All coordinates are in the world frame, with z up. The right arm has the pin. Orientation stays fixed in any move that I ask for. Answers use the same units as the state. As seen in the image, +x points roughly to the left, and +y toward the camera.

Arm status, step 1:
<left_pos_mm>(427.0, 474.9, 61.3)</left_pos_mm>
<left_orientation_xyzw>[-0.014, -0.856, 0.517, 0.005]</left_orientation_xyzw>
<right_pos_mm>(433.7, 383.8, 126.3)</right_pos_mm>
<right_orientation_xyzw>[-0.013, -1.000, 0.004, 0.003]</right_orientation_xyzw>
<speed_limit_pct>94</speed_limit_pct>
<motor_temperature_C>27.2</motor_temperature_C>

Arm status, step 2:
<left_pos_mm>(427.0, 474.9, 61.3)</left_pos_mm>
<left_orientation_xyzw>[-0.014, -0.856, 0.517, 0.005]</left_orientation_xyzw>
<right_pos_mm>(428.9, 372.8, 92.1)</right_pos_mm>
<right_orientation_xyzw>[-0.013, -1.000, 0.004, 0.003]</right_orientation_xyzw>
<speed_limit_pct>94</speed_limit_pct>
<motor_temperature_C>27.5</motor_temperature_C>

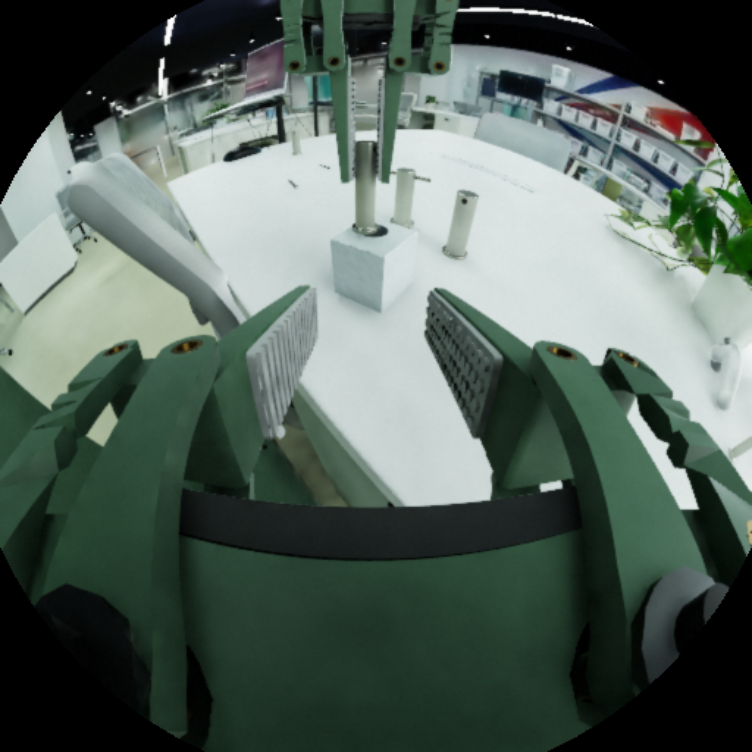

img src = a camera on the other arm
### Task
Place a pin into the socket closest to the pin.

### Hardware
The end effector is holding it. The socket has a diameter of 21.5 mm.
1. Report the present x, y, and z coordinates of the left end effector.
(427.0, 474.9, 61.3)
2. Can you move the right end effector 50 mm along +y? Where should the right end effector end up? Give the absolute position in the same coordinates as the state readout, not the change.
(428.9, 422.8, 92.1)
